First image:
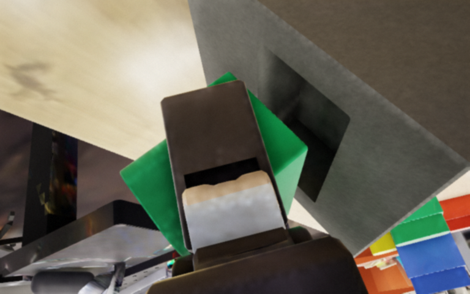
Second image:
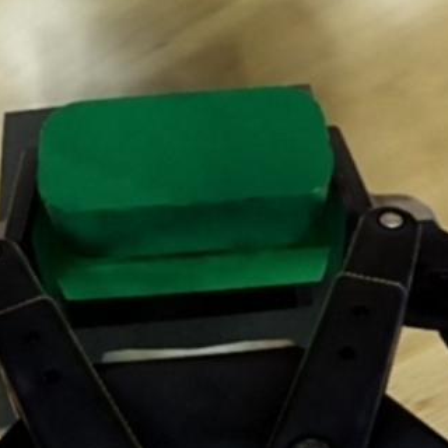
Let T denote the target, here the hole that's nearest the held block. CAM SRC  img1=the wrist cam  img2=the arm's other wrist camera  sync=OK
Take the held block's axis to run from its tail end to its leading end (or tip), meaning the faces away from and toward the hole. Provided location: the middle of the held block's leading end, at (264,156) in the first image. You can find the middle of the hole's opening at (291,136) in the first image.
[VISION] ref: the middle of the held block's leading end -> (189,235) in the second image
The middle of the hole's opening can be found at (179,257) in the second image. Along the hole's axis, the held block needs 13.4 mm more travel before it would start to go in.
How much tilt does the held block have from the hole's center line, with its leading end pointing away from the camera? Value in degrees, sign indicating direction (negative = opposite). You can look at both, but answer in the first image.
-1
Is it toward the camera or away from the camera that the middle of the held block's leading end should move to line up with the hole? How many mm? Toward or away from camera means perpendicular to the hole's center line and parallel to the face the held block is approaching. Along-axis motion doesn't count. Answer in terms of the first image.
away, 3.1 mm
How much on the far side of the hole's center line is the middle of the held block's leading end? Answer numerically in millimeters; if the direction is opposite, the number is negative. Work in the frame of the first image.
-3.1
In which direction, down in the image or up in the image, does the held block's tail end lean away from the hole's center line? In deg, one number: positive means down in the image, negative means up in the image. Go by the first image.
0
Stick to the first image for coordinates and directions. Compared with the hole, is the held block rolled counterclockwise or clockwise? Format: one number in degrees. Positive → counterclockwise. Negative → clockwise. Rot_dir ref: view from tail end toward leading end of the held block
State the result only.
-1
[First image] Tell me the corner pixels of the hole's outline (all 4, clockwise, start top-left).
(256,39), (351,117), (314,203), (258,146)
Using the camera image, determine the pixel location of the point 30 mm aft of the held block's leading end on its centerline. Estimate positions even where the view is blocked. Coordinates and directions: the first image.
(193,212)
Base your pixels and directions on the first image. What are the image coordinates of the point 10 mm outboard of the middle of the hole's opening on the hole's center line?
(270,152)
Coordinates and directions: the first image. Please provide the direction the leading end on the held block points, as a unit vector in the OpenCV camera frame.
[0.77, -0.59, 0.23]
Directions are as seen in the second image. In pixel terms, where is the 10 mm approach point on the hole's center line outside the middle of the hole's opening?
(177,240)
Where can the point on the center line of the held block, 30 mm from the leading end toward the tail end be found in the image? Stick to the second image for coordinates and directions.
(185,169)
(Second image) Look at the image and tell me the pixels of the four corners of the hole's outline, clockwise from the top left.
(55,210), (291,188), (314,305), (55,330)
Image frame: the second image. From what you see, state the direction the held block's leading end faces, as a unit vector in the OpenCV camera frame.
[0.05, 0.51, 0.86]
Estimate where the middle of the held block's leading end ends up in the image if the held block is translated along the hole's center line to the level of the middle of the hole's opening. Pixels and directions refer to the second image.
(190,258)
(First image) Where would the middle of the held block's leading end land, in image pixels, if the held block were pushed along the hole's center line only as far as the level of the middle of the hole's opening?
(293,133)
